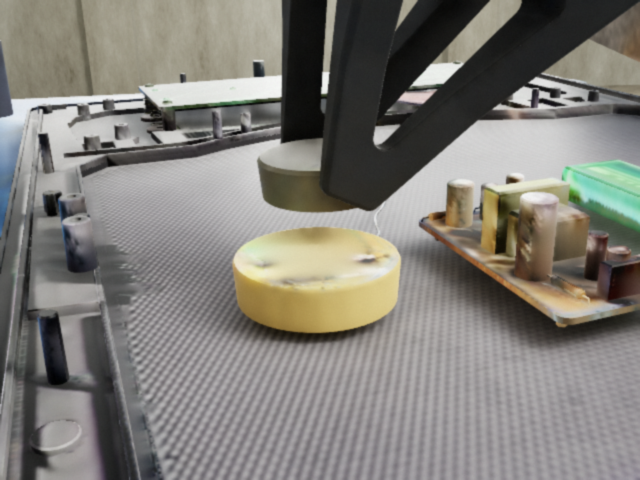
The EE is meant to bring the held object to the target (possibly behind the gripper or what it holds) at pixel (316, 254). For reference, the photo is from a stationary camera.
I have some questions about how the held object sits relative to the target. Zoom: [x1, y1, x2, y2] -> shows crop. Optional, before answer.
[220, 100, 490, 370]
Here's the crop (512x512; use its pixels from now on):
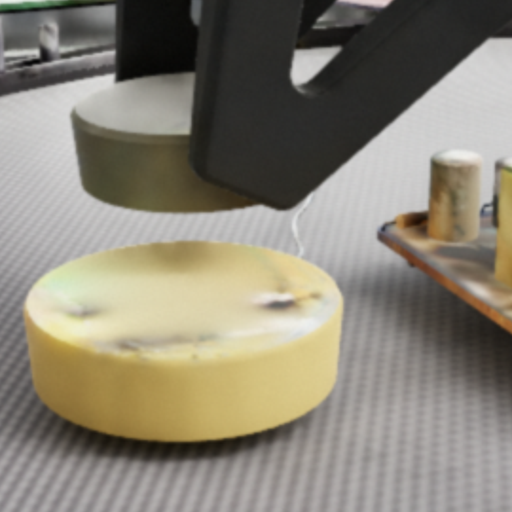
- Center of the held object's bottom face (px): (196, 174)
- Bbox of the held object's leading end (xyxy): [80, 141, 312, 213]
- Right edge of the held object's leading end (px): (312, 169)
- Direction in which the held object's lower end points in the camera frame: [0.04, 0.93, 0.37]
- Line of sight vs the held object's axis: 72 deg
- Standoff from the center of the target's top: 9 mm
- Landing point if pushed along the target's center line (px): (197, 235)
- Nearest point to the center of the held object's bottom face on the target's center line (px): (181, 226)
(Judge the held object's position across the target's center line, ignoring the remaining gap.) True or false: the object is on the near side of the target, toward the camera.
False
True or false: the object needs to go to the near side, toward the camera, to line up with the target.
True
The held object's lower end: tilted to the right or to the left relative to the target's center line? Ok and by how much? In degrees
1 deg right
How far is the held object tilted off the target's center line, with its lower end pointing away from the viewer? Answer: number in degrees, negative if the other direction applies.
1
